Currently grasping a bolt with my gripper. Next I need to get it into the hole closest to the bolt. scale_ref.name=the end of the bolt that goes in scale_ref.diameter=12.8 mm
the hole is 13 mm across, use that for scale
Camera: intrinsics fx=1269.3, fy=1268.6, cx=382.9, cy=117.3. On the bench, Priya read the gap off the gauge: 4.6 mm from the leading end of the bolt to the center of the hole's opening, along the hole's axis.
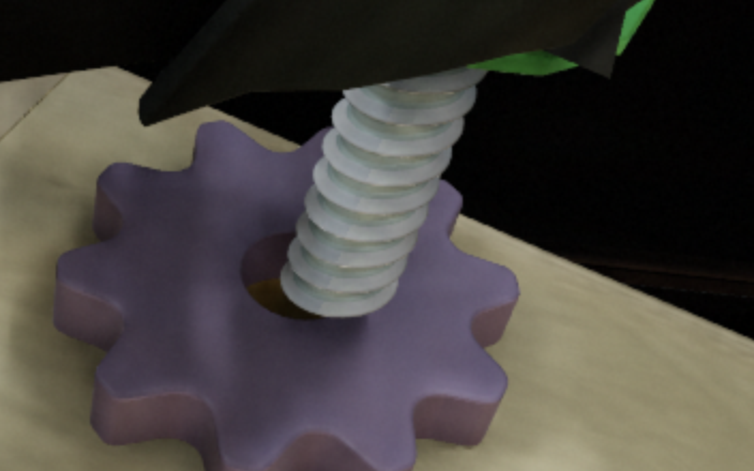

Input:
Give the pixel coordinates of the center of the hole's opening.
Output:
(298, 274)
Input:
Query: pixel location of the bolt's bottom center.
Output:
(328, 289)
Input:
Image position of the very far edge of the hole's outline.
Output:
(310, 234)
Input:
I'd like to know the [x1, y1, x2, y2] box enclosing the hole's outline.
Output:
[241, 231, 354, 319]
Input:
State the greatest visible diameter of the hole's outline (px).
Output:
115 px
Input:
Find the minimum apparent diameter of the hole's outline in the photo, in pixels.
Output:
84 px
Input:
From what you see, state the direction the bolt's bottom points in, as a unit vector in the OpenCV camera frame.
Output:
[-0.26, 0.72, 0.64]
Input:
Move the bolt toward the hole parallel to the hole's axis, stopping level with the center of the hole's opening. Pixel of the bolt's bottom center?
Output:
(321, 317)
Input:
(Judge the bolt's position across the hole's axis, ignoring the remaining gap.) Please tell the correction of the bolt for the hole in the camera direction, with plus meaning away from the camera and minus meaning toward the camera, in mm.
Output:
+5 mm
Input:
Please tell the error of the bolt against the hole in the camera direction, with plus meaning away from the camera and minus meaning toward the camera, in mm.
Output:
-5 mm
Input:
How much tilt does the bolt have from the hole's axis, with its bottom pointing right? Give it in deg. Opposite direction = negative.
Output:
-3
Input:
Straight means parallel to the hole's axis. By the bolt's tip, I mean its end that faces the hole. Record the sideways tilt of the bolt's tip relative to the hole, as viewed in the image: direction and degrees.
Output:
Left, 3°
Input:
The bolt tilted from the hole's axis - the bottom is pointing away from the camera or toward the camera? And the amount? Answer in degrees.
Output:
Away, 1°
